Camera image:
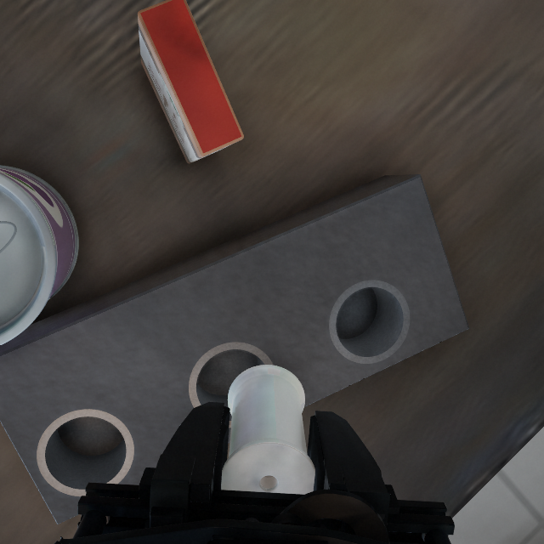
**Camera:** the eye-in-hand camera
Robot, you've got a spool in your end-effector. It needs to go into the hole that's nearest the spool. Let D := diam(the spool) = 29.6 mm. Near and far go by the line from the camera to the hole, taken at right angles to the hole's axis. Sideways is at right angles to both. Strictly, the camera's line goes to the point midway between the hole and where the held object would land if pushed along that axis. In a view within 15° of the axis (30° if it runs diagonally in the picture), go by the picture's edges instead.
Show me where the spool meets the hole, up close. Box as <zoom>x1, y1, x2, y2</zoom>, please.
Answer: <zoom>160, 270, 420, 530</zoom>
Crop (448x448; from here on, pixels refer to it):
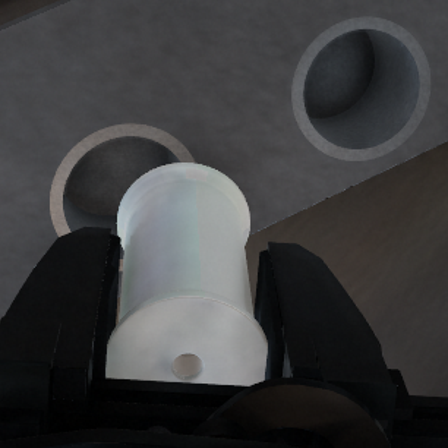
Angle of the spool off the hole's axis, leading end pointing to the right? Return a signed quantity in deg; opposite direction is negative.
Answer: 14
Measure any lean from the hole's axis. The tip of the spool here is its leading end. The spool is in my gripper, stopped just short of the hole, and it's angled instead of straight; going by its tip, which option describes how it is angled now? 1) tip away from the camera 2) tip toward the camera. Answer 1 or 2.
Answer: 2
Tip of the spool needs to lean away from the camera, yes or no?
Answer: Yes
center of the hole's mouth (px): (127, 198)
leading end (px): (183, 221)
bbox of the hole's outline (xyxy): [62, 136, 189, 258]
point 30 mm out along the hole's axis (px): (148, 248)
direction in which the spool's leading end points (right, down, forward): [-0.03, -0.32, 0.95]
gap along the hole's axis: 19 mm
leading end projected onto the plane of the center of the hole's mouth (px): (167, 192)
